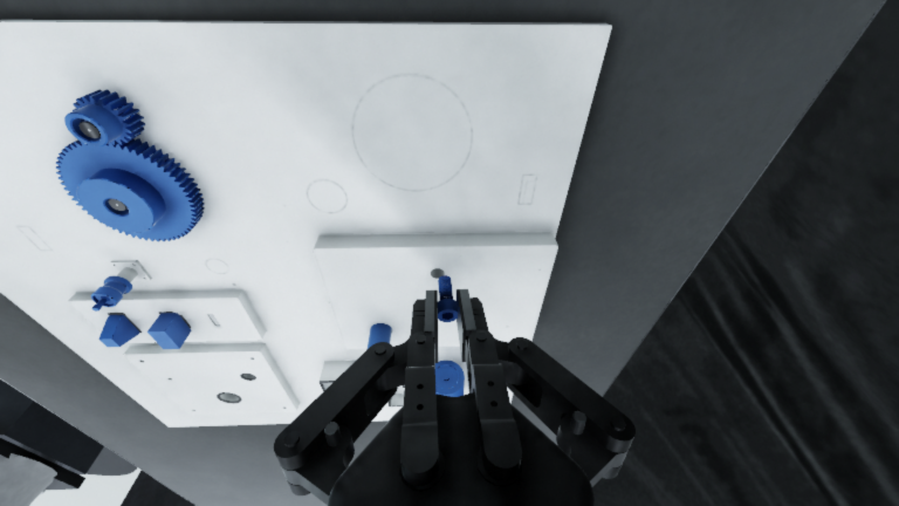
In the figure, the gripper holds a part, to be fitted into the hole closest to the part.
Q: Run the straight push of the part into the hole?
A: Not yet. Swing the part's back end 3° left and 3° closer to the camera, pivoting on its leading end. Move the part 4.4 mm left and 2.3 mm farther from the camera. Then slide it straight in.
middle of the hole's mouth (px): [437, 273]
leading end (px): [444, 279]
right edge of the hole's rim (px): [444, 273]
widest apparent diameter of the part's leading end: 13 px
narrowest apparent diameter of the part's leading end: 9 px
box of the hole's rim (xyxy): [430, 268, 444, 278]
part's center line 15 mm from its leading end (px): [446, 298]
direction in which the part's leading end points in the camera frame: [-0.08, -0.69, 0.72]
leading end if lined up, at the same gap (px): [437, 282]
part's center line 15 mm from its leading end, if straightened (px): [445, 297]
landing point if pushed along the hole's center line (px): [444, 270]
